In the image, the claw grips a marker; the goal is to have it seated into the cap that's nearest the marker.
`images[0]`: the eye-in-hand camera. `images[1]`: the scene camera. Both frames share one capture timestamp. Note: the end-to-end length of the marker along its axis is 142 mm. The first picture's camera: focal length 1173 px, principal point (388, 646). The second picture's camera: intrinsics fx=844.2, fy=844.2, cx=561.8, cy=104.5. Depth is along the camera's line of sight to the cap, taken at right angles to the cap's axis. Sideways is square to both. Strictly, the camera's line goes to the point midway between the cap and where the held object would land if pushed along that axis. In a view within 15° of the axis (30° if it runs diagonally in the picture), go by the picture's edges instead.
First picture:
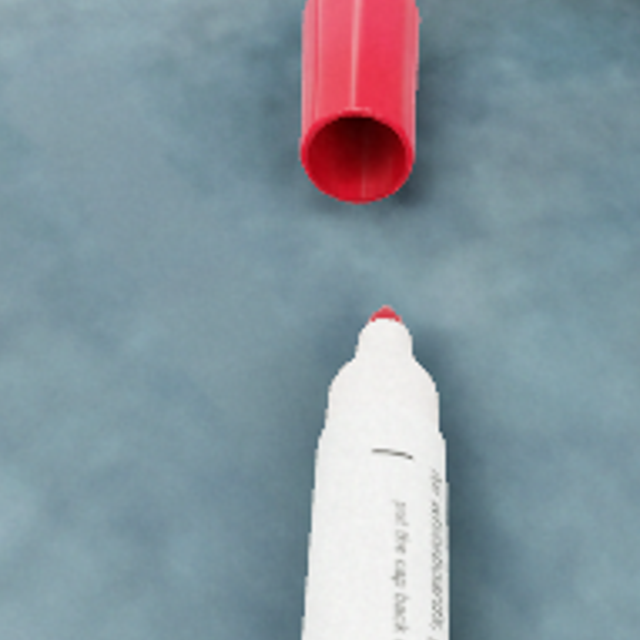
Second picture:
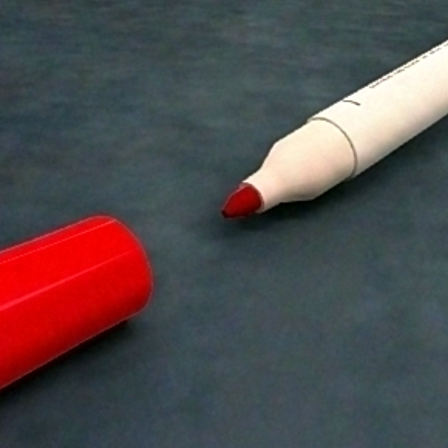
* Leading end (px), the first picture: (385, 311)
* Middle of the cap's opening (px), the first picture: (357, 158)
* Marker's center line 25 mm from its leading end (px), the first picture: (381, 445)
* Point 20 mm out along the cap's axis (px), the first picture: (353, 265)
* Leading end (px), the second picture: (224, 214)
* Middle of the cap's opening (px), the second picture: (116, 264)
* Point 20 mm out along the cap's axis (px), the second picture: (223, 215)
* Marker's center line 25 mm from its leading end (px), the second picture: (325, 152)
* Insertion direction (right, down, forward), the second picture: [-0.44, 0.25, -0.86]
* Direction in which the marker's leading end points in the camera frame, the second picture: [-0.48, 0.39, -0.79]
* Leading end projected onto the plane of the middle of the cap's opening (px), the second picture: (96, 272)
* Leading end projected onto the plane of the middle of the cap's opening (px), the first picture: (387, 180)
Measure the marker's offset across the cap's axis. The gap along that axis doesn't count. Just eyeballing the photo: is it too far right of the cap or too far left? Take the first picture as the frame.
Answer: It's too far right.
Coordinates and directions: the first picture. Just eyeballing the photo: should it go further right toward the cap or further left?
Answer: It should go further left.
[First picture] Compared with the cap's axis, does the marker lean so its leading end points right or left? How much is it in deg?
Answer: 1° right
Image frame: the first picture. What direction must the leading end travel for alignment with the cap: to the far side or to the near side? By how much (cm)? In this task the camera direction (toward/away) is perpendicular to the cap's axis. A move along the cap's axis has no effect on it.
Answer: 0.3 cm to the near side
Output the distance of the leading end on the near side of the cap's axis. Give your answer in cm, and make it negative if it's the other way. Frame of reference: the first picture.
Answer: -0.3
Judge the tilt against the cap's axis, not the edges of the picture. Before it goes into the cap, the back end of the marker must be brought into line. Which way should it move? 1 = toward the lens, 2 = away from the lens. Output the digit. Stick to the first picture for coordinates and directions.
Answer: 2
